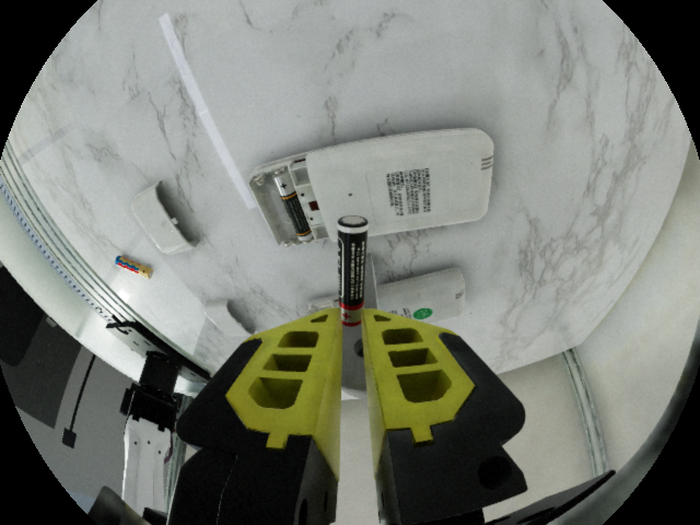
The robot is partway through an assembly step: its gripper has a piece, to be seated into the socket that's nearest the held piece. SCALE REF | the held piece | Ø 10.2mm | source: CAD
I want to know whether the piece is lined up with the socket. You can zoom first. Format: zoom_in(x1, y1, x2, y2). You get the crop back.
zoom_in(240, 230, 420, 410)
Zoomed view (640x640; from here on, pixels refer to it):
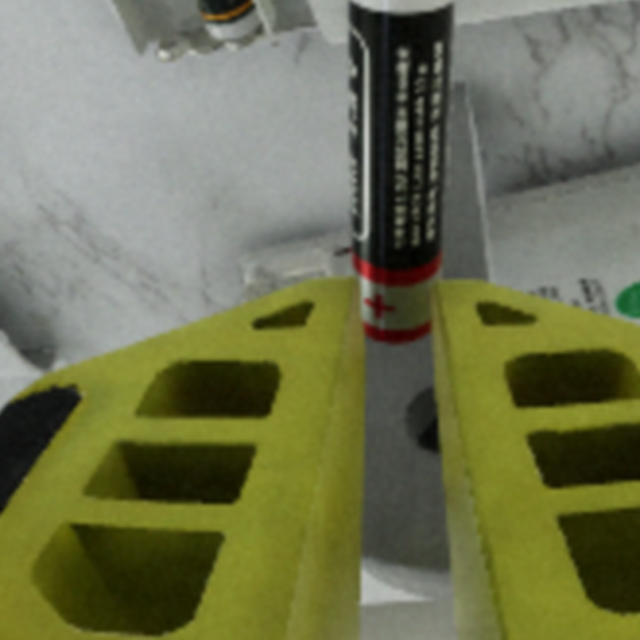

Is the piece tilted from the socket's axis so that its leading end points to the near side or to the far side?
Near side

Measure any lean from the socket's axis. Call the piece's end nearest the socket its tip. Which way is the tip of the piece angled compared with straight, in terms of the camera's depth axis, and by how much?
Toward the camera, 11°

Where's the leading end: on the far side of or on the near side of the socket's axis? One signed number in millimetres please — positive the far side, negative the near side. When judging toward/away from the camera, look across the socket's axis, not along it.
-0.4

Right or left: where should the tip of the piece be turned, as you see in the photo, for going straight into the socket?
right

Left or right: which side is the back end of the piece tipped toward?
Right

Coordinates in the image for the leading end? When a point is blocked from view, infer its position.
(395, 323)

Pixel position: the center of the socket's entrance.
(442, 417)

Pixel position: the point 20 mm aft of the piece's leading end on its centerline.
(398, 185)

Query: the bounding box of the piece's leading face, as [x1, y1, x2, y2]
[353, 296, 437, 353]

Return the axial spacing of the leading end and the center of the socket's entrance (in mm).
28.2

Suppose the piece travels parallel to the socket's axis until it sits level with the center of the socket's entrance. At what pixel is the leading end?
(435, 422)
